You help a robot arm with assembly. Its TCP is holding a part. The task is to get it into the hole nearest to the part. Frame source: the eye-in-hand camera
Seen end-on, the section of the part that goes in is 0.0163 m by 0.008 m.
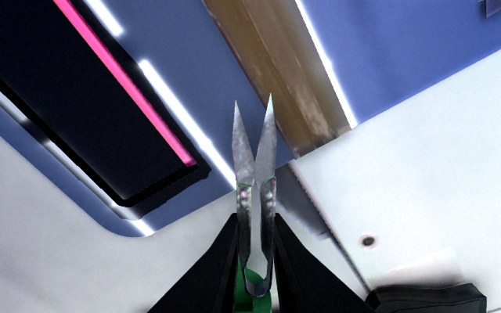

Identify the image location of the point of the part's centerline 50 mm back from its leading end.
[256, 218]
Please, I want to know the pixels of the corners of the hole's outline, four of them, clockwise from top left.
[217, 287], [252, 287], [253, 311], [214, 311]
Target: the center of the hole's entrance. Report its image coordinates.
[234, 299]
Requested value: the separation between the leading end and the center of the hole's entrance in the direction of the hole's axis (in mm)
7.6 mm
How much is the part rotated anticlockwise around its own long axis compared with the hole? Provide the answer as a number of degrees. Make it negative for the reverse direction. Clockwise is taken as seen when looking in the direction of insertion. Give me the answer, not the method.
6.4
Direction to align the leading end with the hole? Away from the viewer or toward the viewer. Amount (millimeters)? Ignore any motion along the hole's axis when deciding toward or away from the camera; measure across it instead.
away, 0.9 mm
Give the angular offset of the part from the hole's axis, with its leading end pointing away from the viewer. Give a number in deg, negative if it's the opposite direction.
-4.3
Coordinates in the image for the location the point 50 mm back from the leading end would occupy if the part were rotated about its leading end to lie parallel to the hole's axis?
[258, 223]
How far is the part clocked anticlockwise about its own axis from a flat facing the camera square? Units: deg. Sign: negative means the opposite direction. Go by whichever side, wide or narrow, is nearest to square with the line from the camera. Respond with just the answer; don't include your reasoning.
7.7
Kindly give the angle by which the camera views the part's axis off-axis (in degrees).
38.0°
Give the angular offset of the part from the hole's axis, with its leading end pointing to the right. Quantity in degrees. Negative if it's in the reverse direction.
0.4
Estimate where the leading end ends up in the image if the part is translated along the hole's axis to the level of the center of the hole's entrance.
[257, 299]
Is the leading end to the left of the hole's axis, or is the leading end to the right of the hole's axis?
right
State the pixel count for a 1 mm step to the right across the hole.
1.7
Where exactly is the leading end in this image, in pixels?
[257, 291]
